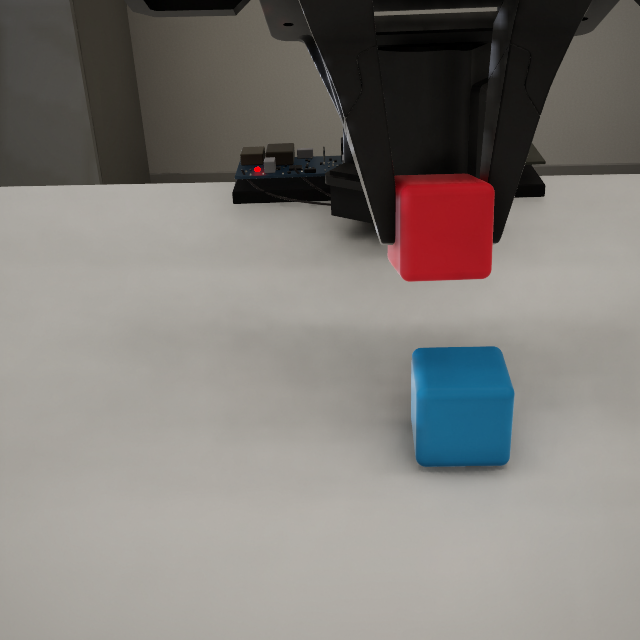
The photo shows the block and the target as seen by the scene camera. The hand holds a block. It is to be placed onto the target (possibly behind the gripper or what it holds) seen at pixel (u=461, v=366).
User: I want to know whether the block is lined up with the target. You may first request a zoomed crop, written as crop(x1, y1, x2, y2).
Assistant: crop(260, 160, 620, 520)
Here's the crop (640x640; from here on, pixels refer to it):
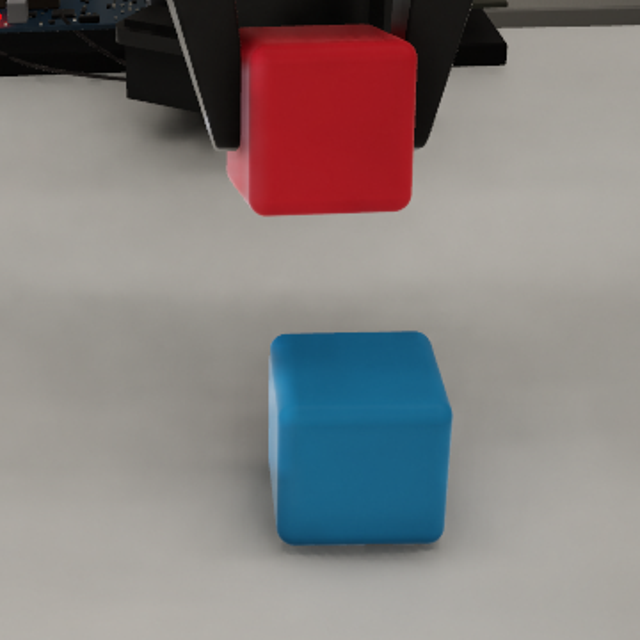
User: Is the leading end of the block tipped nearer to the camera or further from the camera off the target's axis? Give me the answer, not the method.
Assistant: Nearer
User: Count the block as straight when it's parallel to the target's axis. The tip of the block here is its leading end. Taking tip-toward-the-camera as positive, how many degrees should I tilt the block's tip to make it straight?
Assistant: -12 degrees
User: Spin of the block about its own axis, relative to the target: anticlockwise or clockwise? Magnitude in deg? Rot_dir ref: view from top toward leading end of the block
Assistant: Anticlockwise, 7°
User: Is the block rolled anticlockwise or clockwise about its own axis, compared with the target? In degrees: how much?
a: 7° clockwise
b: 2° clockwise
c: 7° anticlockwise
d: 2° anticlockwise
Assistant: c
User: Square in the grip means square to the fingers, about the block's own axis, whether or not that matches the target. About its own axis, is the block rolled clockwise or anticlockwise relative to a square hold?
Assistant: Anticlockwise
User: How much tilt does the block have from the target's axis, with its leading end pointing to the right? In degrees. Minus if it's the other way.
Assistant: 0
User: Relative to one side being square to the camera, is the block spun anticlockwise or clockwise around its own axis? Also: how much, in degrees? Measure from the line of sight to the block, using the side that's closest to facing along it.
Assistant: Anticlockwise, 12°
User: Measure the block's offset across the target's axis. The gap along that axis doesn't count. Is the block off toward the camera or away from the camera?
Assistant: away from the camera
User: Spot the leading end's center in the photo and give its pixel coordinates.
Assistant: (315, 198)
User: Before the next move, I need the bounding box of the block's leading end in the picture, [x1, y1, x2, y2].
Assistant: [226, 179, 412, 220]
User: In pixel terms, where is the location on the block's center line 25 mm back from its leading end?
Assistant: (318, 40)
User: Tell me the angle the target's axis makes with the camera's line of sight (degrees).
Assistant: 59°
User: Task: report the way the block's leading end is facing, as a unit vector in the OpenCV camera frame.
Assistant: [0.02, 0.96, 0.28]
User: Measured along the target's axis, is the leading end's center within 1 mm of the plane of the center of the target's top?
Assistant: No
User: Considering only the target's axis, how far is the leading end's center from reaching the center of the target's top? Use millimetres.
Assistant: 22.9 mm
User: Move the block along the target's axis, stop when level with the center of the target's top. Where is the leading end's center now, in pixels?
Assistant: (312, 324)
